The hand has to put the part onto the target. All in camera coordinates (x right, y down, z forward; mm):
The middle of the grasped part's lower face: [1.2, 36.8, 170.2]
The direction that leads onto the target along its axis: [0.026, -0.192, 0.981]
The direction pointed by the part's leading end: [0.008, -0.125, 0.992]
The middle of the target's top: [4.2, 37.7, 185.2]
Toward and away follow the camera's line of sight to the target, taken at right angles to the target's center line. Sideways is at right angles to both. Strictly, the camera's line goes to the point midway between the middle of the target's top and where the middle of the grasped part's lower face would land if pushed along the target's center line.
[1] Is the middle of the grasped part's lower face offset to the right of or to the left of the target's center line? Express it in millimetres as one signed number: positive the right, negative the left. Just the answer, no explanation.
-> -2.7

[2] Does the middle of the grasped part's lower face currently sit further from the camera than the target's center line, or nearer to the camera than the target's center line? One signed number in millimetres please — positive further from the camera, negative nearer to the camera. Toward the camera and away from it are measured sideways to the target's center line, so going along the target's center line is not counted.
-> -3.7

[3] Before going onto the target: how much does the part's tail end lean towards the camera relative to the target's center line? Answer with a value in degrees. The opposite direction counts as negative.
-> 4

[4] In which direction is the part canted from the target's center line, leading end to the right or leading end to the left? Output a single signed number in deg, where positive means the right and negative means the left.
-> -1
